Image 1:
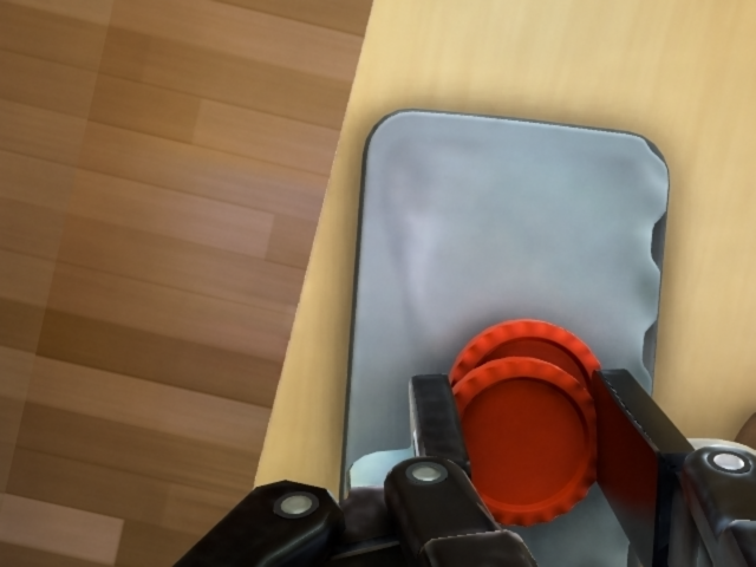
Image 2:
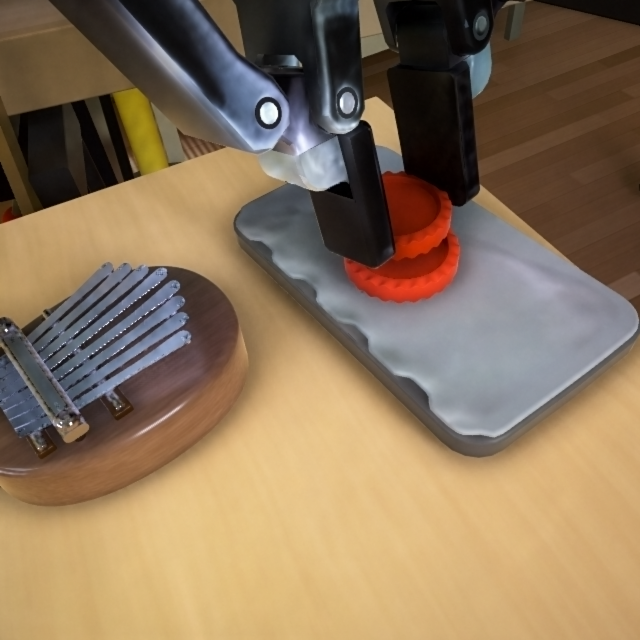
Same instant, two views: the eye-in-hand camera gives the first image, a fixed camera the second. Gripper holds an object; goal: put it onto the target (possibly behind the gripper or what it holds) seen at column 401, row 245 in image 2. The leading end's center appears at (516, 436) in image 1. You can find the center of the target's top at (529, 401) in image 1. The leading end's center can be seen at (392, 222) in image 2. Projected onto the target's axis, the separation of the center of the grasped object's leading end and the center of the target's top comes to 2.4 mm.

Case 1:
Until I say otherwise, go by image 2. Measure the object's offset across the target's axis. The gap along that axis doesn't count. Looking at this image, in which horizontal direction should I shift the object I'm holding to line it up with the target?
To the right.

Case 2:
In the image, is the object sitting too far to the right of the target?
No

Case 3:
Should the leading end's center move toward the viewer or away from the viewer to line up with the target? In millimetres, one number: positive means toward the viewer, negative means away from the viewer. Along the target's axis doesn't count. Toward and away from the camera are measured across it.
6.6

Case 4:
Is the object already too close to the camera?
No
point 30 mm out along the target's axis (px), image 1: (565, 434)
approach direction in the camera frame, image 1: [-0.02, -0.04, 1.00]
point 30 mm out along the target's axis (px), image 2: (405, 152)
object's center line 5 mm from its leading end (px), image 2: (392, 208)
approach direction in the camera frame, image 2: [0.07, 0.64, 0.76]
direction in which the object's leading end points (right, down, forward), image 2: [0.08, 0.65, 0.75]
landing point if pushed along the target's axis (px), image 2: (392, 228)
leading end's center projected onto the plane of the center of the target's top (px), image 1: (513, 434)

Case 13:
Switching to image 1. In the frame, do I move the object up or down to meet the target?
up

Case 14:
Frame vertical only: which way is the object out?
Toward the bottom
